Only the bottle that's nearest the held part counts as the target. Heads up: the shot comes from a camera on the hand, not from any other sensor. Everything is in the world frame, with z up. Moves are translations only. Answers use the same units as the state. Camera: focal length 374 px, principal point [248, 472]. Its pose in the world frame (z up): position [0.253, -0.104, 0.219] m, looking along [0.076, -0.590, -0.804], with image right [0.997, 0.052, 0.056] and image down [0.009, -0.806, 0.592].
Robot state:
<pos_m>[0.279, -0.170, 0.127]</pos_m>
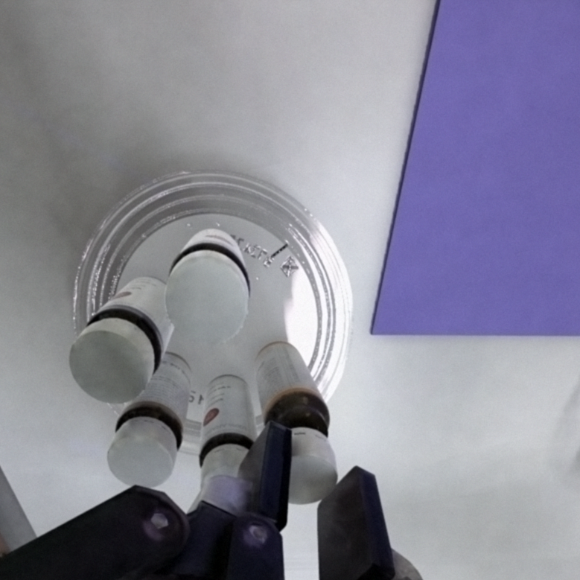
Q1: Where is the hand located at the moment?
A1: [0.279, -0.170, 0.127]

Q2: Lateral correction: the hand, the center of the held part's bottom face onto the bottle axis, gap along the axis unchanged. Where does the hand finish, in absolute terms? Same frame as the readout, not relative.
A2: [0.281, -0.169, 0.127]
